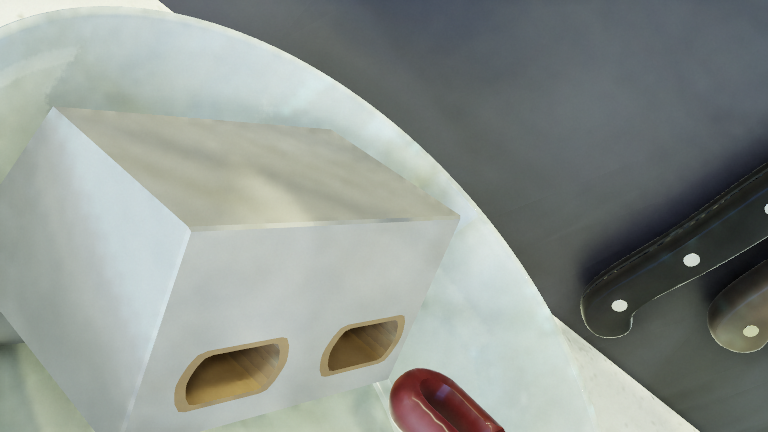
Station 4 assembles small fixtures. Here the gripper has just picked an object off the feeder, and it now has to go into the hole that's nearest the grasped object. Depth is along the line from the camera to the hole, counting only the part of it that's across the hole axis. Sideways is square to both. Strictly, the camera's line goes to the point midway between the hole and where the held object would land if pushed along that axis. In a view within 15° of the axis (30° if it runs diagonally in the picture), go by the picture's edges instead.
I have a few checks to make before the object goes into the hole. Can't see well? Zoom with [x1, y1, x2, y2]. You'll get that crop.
[260, 242, 450, 432]
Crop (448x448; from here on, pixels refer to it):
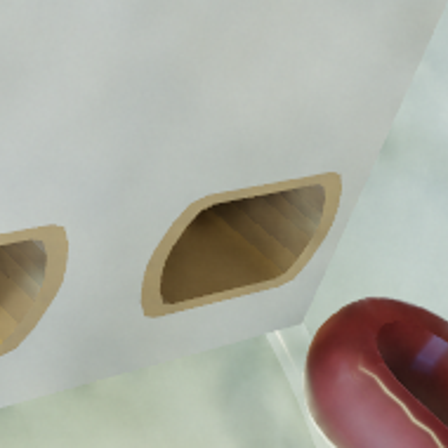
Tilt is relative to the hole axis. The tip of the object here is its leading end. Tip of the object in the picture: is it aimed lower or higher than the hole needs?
higher
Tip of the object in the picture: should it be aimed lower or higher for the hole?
lower
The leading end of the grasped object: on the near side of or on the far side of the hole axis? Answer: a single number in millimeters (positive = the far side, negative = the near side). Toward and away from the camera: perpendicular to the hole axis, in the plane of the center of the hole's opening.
0
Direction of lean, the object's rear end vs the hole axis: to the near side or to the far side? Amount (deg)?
Far side, 9°
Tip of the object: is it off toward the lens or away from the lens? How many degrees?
Toward the lens, 9°
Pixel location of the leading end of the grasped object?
(330, 319)
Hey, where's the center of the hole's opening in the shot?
(245, 243)
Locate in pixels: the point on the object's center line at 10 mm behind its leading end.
(404, 393)
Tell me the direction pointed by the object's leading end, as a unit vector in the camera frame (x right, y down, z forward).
[-0.68, -0.60, 0.42]
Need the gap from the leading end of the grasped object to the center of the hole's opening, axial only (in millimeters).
12 mm
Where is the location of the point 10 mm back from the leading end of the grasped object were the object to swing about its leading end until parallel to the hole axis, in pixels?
(405, 384)
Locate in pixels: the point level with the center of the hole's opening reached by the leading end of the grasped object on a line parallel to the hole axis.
(242, 244)
